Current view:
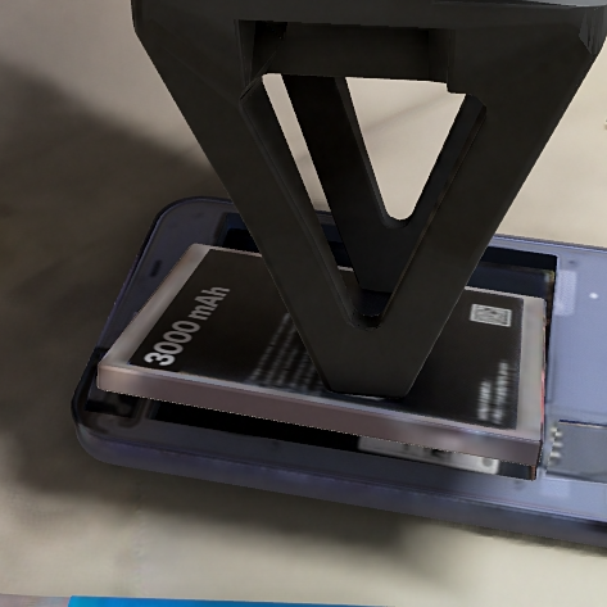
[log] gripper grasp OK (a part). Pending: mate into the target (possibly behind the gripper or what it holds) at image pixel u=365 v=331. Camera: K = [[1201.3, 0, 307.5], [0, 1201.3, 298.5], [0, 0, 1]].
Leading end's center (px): (340,351)
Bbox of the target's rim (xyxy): [144, 210, 559, 482]
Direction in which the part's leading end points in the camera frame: [-0.09, 0.91, 0.41]
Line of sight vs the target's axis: 43°
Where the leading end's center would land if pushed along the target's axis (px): (339,400)
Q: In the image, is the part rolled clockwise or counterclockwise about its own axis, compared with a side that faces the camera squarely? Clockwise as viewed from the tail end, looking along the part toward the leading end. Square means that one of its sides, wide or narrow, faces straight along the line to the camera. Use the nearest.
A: Clockwise
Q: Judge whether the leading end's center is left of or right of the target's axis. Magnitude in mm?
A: Left, 5.1 mm
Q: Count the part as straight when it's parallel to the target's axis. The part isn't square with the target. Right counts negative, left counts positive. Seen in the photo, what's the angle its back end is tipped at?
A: -5°
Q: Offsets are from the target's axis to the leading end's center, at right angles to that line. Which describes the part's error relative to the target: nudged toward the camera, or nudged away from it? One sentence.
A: It's nudged toward the camera.
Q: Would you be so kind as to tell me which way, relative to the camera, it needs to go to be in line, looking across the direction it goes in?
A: Away from the camera
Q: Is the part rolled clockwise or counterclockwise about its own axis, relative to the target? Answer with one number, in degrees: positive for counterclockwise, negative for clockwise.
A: 1
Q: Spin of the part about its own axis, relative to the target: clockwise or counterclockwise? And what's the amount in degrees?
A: Counterclockwise, 1°
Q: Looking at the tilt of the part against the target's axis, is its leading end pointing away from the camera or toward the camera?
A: Toward
